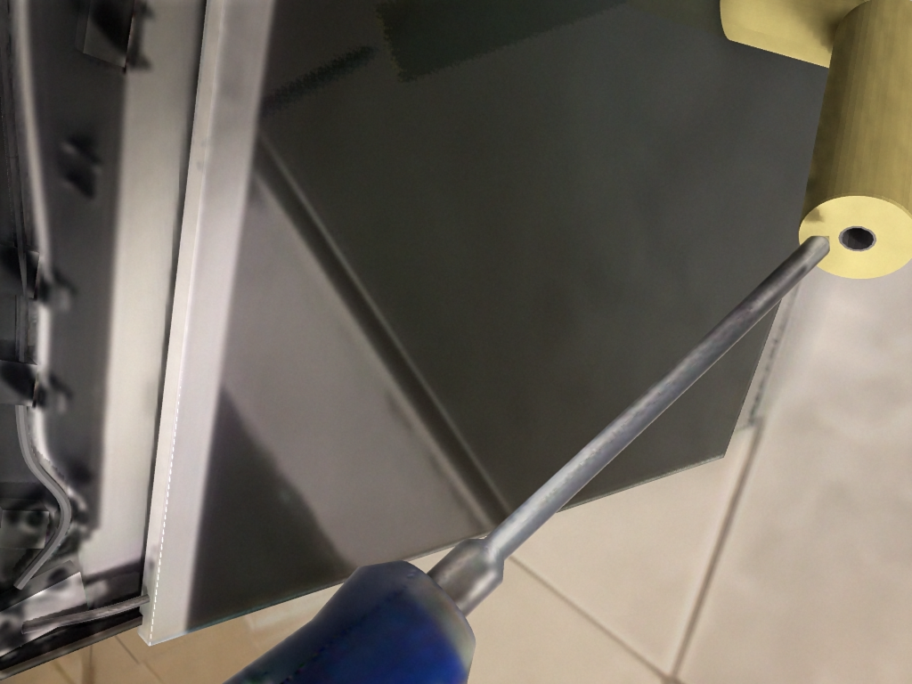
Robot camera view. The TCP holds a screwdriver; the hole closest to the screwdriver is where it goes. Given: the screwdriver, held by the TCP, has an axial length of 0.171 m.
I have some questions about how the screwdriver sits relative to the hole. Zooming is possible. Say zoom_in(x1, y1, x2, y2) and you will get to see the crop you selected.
zoom_in(682, 180, 912, 410)
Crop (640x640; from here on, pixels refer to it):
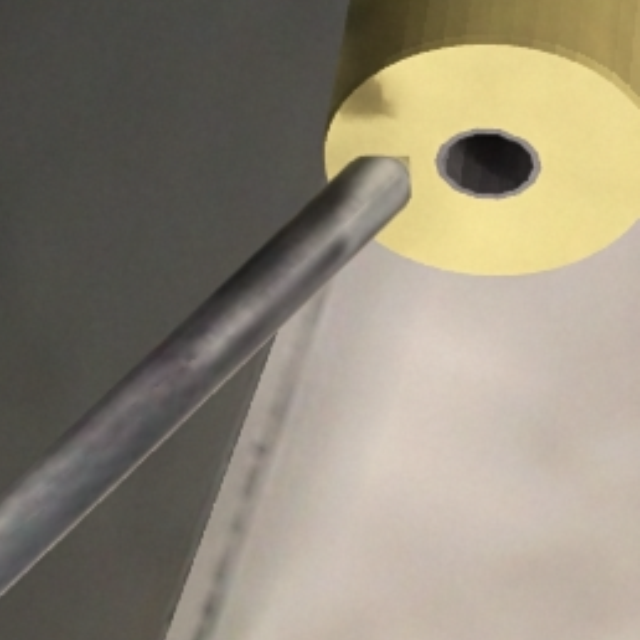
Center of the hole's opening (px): [487, 164]
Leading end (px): [409, 155]
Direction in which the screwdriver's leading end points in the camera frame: [0.69, -0.57, 0.44]
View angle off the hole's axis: 43.0°
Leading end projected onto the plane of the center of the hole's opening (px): [413, 126]
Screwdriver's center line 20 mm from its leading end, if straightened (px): [365, 419]
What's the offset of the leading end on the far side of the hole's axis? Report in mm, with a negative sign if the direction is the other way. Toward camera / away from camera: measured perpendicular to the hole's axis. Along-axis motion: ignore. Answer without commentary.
-2.2
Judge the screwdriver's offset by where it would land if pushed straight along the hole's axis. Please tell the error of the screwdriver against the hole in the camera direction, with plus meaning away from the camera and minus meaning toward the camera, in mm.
-2.2 mm
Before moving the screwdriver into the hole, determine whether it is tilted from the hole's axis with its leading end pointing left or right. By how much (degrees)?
25.0° right
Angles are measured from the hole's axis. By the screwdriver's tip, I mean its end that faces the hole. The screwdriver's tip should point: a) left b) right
a
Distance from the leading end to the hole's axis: 4.7 mm
